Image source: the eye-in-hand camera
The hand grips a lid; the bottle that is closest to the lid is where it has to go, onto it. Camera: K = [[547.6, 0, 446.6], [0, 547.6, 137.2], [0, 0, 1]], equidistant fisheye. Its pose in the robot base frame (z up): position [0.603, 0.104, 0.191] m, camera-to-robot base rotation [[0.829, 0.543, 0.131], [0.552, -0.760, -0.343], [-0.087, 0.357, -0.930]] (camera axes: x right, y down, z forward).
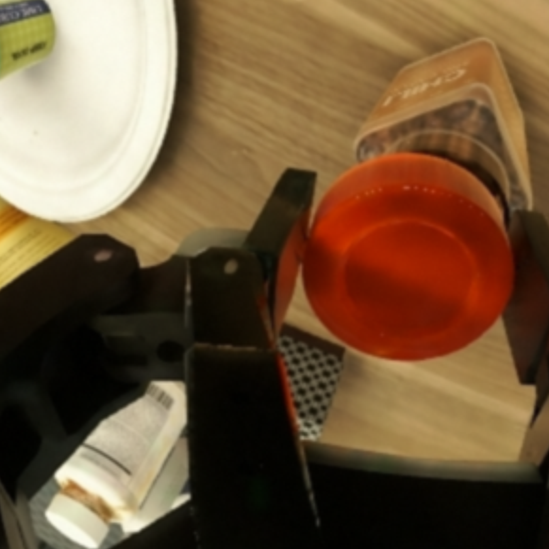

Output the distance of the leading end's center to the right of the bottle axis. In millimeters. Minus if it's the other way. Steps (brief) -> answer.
Leading end at (407, 244), bottle at (434, 218)
Gap along the axis ≈ 12.6 mm
Pushed straight on, it lands at (415, 217)
Its miss has a component of 18.6 px to the left
Scale that way ≈ 4.06 px/mm
Offset = 18.6 / 4.06 = 4.6 mm
So: -4.6
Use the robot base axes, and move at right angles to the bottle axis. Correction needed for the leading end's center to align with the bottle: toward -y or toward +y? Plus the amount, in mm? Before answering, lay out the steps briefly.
Move to the right ≈ 4.6 mm, along [0.94, 0.35, 0.00]
Move further from the camera ≈ -0.9 mm, along [0.35, -0.94, 0.00]
y: 4.6 × 0.35 + -0.9 × -0.94 = 2.5 mm
So: 2.5 mm +y
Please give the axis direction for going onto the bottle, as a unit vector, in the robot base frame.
[0.00, 0.00, -1.00]
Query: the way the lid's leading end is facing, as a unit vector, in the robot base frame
[-0.09, -0.12, -0.99]
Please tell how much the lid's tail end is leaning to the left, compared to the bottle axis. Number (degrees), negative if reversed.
-8
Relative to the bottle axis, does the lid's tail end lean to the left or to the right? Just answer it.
Right
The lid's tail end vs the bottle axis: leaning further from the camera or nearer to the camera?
Nearer
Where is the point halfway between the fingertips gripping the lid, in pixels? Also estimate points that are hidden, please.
(409, 221)
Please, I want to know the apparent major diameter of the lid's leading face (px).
193
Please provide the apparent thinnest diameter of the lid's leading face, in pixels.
168
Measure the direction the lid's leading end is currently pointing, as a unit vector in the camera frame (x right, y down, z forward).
[-0.06, -0.31, 0.95]
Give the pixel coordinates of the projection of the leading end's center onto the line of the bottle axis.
(428, 246)
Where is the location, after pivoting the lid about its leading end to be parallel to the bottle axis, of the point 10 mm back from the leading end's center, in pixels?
(400, 269)
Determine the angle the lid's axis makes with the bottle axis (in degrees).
9
